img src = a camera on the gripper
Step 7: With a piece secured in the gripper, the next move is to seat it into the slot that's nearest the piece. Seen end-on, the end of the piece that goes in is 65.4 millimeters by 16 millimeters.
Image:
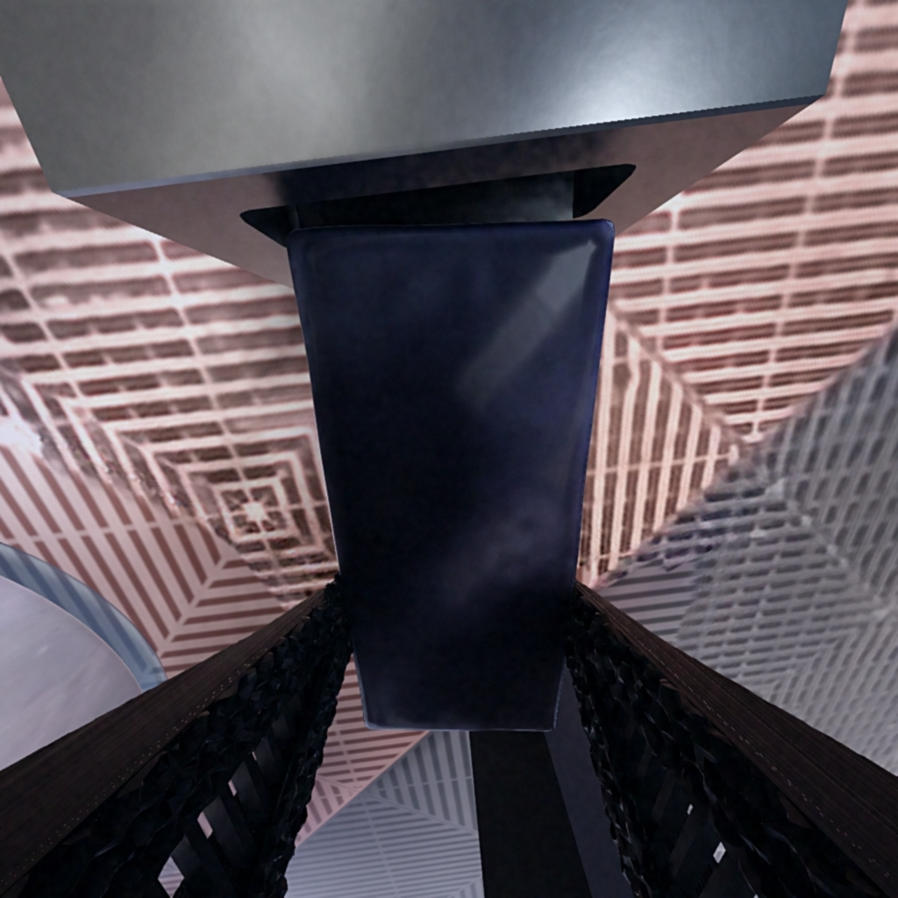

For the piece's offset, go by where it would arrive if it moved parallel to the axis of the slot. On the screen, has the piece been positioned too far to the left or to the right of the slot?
It has been positioned too far to the right.

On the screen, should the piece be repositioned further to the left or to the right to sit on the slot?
It should be repositioned further to the left.

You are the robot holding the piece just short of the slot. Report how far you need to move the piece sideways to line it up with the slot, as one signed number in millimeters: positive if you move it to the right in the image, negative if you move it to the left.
-2.0 mm

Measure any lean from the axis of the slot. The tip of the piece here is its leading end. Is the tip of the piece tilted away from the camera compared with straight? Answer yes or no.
yes

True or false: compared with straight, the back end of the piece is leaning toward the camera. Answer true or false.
true

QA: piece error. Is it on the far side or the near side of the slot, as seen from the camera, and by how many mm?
Far side, 2.5 mm

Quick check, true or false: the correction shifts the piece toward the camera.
True

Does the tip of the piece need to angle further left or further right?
Further left

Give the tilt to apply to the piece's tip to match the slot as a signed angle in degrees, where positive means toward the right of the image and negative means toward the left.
-4°

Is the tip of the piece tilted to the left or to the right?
The tip is tilted to the right.

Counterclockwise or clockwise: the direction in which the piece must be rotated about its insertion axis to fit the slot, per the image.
clockwise
